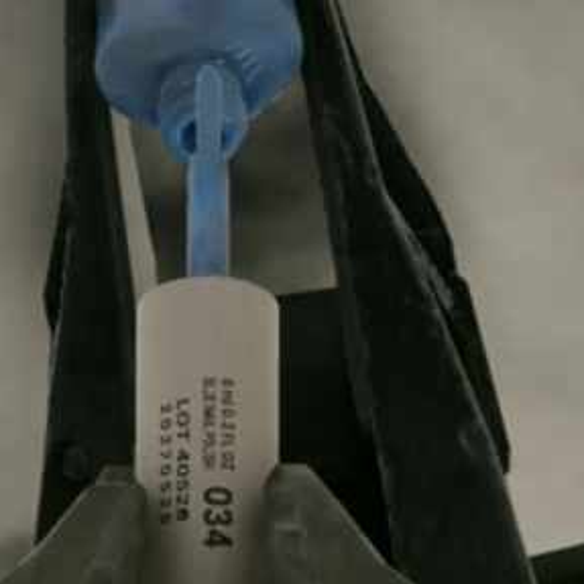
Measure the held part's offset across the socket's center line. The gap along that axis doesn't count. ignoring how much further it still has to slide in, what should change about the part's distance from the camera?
make it farther
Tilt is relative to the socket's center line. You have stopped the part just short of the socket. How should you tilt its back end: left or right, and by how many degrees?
Right, 4°
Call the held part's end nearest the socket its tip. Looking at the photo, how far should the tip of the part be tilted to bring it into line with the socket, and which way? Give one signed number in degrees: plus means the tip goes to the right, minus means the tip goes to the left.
-4°
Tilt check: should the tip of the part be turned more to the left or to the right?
left
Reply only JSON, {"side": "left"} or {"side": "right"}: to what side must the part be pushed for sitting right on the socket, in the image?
{"side": "left"}
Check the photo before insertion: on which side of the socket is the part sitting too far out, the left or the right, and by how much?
The right, 1.5 mm
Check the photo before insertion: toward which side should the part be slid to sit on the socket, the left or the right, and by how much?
The left, 1.5 mm
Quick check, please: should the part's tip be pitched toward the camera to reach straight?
No
